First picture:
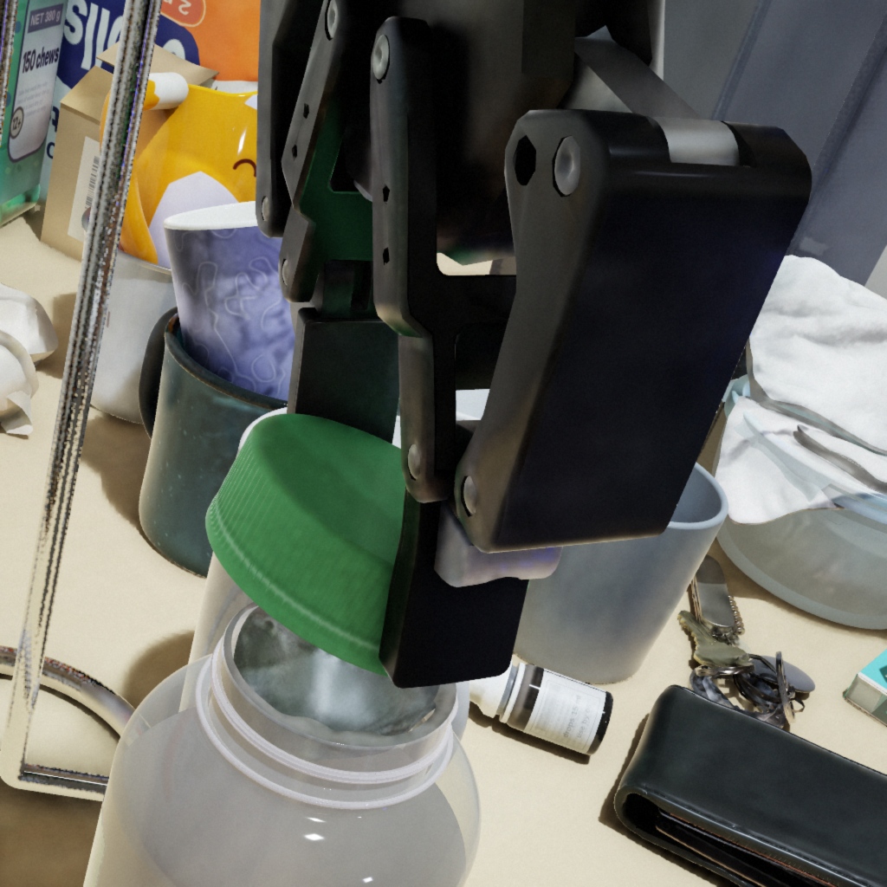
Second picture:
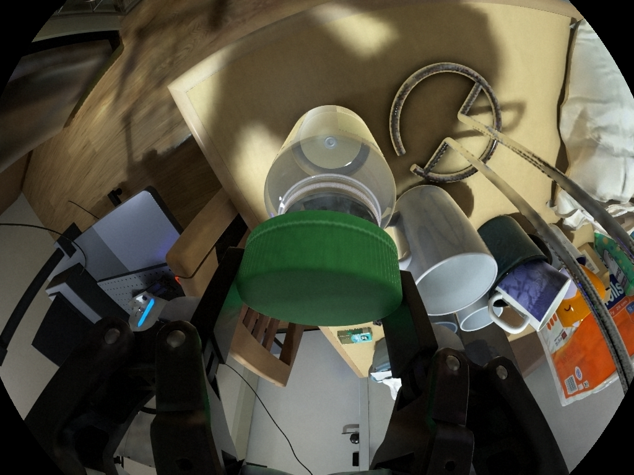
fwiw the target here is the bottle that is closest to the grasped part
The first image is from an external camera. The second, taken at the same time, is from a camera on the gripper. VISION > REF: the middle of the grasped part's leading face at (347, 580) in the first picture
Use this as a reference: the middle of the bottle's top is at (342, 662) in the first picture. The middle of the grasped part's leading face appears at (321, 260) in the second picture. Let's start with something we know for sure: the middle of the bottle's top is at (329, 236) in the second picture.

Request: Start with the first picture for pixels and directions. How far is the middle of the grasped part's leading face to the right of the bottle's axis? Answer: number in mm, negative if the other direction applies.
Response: -3.8
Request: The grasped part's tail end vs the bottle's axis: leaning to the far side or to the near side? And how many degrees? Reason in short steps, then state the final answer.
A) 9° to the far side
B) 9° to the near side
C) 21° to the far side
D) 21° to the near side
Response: If it were straight, the grasped part would be seen about 57° from end-on
It's seen about 66° from end-on
Its tail end leans 66 - 57 = 9° to the far side, so its leading end points to the near side
=> A
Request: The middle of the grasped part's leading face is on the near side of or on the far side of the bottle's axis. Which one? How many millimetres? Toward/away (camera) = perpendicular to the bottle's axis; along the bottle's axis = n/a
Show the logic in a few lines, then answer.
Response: The first picture: leading end at (347, 580), bottle at (342, 662)
The second picture: leading end at (321, 260), bottle at (329, 236)
Let g be the gap along the axis, d the offset away from the first picture's camera, and s the offset to the right in the first picture
s ≈ -3.8 mm
In the first picture it looks 14.7 mm out along the axis: 0.8 g + 0.6 d + 0.01 s = 14.7
In the second picture it looks -2.9 mm across the axis (right is positive): 0.79 d - 0.62 s = -2.9
Solving: g = 23.4 mm, d = -6.7 mm
=> near side, 6.7 mm
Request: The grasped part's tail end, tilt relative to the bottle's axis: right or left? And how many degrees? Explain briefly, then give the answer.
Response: Leading end at (347, 580)
10 mm back along its center line: (373, 538)
If it were straight, that would be at (361, 537)
The difference has a component of 11.2 px right
At about 5.39 px/mm, that's 11.2 / 5.39 = 2.1 mm
Its tail end leans asin(2.1 / 10) = 12° that way, so its leading end points left
=> right, 12°
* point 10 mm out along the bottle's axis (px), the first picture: (354, 623)
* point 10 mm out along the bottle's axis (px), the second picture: (328, 250)
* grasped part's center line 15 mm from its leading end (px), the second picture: (318, 296)
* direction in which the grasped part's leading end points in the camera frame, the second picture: [0.07, -0.81, 0.58]
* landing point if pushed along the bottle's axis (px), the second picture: (323, 224)
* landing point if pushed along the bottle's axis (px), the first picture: (317, 676)
